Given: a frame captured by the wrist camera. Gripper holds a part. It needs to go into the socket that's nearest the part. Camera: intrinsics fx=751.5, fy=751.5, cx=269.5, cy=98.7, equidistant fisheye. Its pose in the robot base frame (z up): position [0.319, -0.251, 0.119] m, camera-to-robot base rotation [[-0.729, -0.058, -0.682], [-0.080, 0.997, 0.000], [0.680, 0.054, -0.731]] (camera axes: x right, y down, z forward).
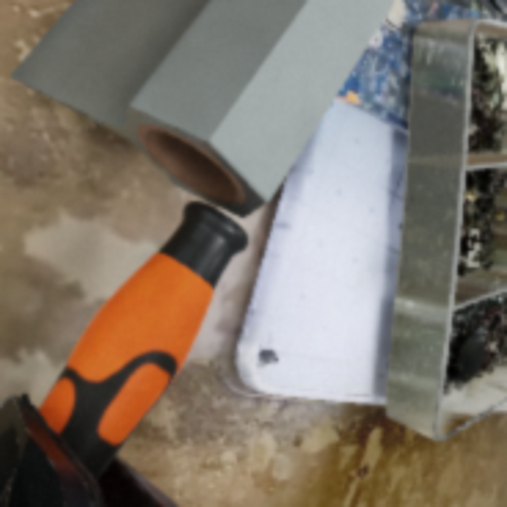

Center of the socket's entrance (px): [189, 166]
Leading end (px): [221, 217]
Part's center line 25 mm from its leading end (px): [155, 315]
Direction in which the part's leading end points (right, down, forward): [0.52, -0.75, 0.40]
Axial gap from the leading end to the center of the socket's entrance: 2.3 mm
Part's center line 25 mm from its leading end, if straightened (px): [156, 315]
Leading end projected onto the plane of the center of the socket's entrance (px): [227, 208]
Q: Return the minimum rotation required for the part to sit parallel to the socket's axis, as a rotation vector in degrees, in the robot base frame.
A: [1, -1, 0]
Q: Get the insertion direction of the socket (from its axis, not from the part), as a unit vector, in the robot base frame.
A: [-0.61, -0.79, 0.00]
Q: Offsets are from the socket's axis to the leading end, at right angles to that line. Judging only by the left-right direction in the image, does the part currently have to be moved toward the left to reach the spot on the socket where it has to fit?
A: Yes
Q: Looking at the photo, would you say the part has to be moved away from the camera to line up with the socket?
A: No
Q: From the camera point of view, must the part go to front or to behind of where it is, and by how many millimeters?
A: To front, 10.2 mm
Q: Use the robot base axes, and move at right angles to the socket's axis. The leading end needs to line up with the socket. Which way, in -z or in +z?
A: +z
